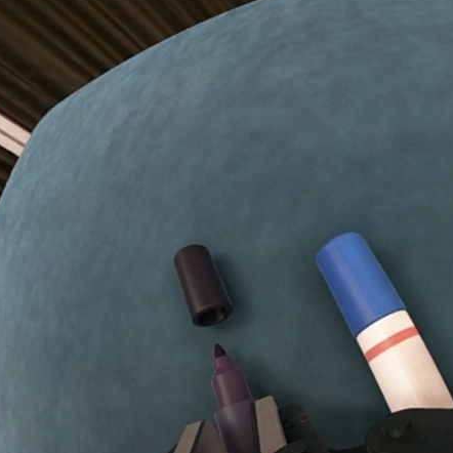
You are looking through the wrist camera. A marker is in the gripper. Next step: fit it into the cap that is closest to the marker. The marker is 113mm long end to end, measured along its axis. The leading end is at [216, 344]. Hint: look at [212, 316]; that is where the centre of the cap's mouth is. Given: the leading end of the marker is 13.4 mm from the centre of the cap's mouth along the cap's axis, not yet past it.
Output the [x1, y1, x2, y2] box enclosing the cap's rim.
[197, 307, 227, 324]

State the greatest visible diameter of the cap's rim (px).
31

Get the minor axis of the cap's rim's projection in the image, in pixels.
14

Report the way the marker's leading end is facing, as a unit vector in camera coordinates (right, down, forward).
[-0.32, -0.74, 0.59]

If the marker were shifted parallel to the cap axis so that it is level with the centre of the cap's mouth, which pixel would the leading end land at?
[205, 314]

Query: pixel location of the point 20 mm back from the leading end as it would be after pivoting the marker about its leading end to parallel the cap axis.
[235, 392]

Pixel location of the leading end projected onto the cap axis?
[224, 345]

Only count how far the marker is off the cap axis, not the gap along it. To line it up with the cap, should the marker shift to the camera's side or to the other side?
the other side

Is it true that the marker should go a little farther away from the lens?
Yes

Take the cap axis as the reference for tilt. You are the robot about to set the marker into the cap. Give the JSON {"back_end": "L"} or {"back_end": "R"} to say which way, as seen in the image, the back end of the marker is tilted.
{"back_end": "L"}

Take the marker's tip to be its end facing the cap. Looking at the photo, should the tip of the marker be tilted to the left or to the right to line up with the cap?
To the left.

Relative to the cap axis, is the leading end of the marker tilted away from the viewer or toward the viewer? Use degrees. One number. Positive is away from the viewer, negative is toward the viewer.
2.2
